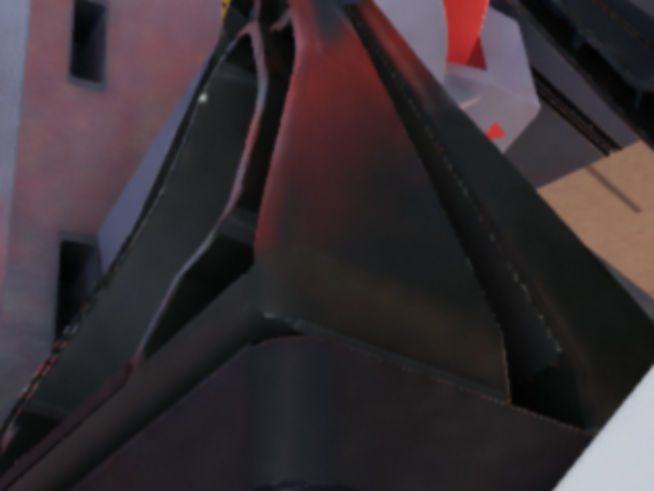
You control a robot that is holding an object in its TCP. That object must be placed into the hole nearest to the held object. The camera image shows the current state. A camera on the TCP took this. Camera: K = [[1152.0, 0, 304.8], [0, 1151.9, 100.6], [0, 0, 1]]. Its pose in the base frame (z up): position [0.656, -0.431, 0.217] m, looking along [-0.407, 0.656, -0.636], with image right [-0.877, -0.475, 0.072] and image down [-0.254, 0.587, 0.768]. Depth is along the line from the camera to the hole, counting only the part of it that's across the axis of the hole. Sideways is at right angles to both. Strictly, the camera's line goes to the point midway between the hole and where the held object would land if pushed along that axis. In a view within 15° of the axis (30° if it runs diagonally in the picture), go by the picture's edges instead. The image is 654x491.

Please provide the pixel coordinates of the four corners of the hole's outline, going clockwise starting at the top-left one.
(60, 238), (97, 246), (93, 357), (54, 350)

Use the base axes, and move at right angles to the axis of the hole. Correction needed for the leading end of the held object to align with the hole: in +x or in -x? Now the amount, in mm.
+x, 3.3 mm

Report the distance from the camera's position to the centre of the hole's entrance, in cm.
16.5 cm

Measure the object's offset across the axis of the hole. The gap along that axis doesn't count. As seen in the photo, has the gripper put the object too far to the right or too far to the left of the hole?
It has put it too far to the right.

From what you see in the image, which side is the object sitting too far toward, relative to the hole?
The right

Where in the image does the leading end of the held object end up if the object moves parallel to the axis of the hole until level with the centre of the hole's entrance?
(100, 286)

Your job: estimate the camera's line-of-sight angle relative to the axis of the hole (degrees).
34.7°

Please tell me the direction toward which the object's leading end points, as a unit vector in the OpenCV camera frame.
[-0.53, 0.78, 0.33]

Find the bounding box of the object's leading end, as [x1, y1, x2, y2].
[96, 232, 130, 310]

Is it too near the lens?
No

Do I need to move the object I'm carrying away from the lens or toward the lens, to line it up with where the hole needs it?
I need to move it toward the lens.

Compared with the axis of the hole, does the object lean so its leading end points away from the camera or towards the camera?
Towards

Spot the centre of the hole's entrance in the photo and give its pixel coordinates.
(76, 296)

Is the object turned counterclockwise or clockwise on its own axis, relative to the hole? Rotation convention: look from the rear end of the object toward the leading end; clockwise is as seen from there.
Clockwise

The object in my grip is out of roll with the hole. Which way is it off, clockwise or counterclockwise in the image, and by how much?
Clockwise, by 3.6°.

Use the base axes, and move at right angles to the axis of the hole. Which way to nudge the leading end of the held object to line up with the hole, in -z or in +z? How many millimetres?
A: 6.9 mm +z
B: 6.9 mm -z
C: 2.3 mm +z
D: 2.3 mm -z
C

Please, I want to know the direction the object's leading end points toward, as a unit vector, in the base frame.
[0.13, 0.93, 0.35]

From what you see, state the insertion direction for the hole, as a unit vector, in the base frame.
[0.00, 1.00, 0.00]

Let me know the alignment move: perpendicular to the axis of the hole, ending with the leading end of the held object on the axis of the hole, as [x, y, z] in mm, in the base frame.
[3.3, 0.0, 2.3]
